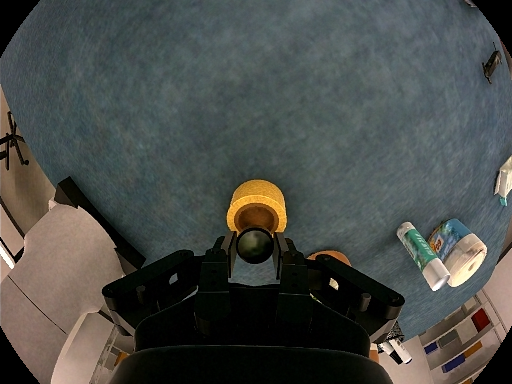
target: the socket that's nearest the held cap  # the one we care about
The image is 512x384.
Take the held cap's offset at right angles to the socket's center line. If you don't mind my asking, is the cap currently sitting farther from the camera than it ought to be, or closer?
farther
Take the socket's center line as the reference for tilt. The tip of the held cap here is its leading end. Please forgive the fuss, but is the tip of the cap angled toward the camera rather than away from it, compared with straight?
No
